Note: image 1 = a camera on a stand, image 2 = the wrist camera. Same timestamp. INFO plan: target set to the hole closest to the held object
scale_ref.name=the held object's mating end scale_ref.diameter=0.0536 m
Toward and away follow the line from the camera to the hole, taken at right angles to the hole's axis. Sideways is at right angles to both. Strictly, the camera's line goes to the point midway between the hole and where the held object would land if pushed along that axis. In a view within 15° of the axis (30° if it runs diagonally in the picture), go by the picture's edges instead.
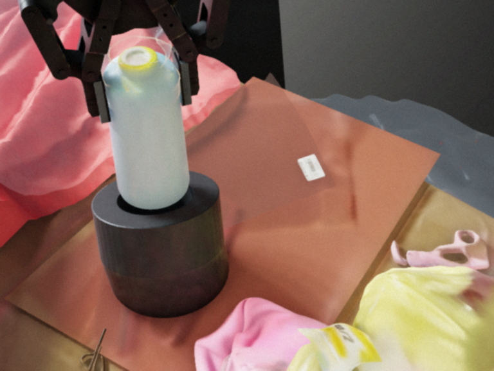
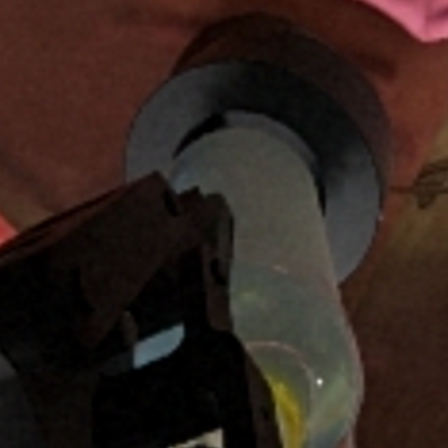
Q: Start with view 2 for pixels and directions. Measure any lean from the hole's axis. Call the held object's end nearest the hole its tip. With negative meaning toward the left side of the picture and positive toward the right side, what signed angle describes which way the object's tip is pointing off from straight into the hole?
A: -12°
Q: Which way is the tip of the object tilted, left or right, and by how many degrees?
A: Left, 12 degrees
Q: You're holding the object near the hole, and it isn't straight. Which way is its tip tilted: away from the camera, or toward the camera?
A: away
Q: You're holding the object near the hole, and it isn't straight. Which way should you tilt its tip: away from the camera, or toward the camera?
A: toward
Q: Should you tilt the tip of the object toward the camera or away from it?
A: toward
